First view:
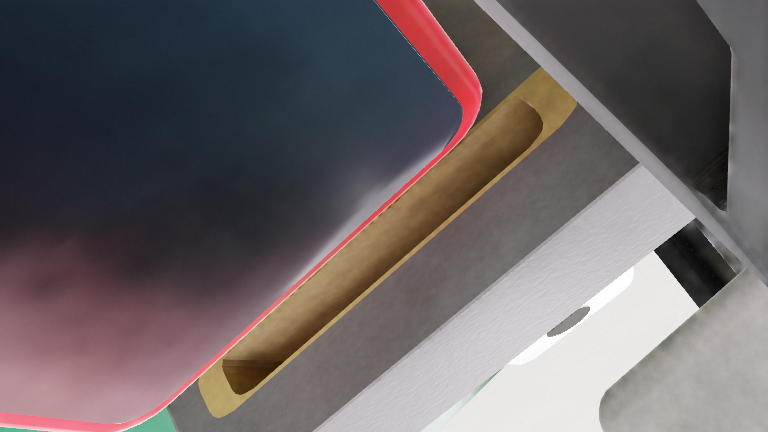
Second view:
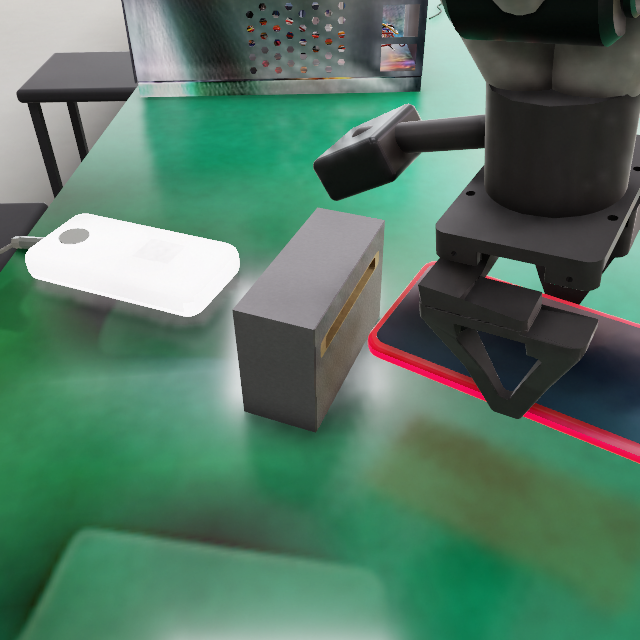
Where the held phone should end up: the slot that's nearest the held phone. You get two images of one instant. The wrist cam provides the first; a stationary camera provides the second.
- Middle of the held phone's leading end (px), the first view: (298, 264)
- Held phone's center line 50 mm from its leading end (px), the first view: (92, 165)

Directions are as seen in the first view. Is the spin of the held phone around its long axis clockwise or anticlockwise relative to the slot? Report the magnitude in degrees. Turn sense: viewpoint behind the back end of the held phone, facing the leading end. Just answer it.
Anticlockwise, 6 degrees

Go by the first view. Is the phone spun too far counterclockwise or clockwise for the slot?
Counterclockwise
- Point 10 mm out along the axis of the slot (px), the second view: (368, 303)
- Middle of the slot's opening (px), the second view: (352, 299)
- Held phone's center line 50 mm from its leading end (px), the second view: (481, 331)
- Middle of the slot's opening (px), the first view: (369, 256)

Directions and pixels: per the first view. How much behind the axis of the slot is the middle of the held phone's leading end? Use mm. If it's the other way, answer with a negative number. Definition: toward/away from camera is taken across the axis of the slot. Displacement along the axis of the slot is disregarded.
-4.3

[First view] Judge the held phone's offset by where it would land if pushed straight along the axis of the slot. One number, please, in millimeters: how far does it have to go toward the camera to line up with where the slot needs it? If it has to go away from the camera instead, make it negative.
-4.3 mm

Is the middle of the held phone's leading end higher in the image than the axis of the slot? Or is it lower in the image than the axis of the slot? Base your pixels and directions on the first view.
Lower

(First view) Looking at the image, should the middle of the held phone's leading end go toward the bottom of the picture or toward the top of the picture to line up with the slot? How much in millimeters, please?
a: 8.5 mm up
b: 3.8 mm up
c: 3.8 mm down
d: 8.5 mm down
b
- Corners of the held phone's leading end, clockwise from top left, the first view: (131, 386), (449, 97), (479, 130), (152, 424)
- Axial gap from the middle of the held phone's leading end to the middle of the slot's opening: 26.9 mm
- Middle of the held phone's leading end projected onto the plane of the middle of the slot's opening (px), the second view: (352, 291)

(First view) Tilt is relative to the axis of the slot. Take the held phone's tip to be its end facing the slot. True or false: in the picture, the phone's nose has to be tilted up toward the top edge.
True

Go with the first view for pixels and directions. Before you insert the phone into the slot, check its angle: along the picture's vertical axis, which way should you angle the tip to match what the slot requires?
Up
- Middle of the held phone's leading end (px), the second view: (397, 301)
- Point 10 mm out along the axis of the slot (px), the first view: (340, 250)

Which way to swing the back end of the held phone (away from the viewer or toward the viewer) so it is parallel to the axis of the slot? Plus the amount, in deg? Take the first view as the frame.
Away, 7 degrees

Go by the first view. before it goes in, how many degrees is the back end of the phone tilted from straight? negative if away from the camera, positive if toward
+7°
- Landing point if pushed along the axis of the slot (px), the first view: (384, 280)
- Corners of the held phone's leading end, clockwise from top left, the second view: (426, 260), (425, 271), (365, 346), (365, 335)

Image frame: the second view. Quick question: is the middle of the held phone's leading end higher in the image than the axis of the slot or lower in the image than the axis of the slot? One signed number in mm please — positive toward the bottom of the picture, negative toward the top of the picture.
-4.5

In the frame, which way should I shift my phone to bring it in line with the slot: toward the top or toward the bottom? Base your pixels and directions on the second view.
bottom
